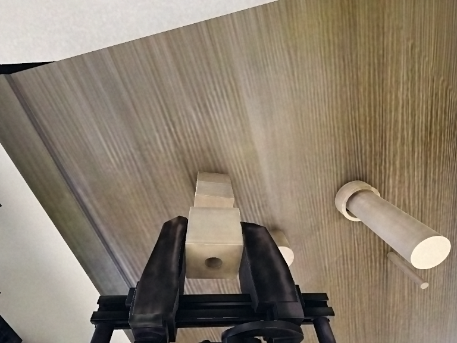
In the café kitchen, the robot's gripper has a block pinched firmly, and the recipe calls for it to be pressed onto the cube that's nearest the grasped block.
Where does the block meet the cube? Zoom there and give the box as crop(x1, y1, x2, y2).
crop(150, 140, 320, 310)
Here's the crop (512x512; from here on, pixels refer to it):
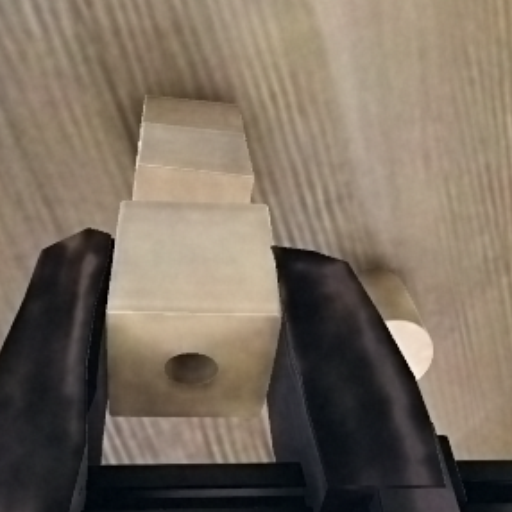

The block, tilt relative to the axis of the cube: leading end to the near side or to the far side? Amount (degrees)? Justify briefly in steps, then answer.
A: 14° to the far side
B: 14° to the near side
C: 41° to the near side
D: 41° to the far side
If it were straight, the block would be seen about 33° from end-on
It's seen about 47° from end-on
Its rear end leans 47 - 33 = 14° to the far side, so its leading end points to the near side
So: B

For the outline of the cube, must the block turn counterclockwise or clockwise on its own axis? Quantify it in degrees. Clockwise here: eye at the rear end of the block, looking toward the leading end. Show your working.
Across its leading end, its midline runs from (119, 249) to (258, 254)
Matched to the cube, that would run from (119, 246) to (258, 257)
So it's rolled about 4° counterclockwise
So: Clockwise, 4°

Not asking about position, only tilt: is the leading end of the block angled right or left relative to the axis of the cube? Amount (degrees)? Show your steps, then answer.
Leading end at (190, 252)
20 mm back along its center line: (189, 333)
If it were straight, that would be at (191, 314)
The difference has a component of 2.3 px left
At about 5.49 px/mm, that's 2.3 / 5.49 = 0.4 mm
Its rear end leans asin(0.4 / 20) = 1° that way, so its leading end points right
So: Right, 1°

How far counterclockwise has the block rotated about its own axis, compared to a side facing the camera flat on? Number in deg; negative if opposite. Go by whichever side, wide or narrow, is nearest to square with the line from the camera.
-4

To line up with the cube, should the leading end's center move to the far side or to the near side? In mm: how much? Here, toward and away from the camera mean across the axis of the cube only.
Far side, 9.7 mm

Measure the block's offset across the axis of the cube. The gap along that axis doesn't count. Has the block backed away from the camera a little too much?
No
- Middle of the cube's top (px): (188, 224)
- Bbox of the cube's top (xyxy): [124, 164, 255, 280]
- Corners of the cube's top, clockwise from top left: (136, 164), (255, 176), (237, 280), (124, 270)
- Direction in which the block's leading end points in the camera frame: [-0.05, -0.56, 0.83]
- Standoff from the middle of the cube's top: 27.4 mm
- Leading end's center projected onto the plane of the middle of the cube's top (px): (188, 190)
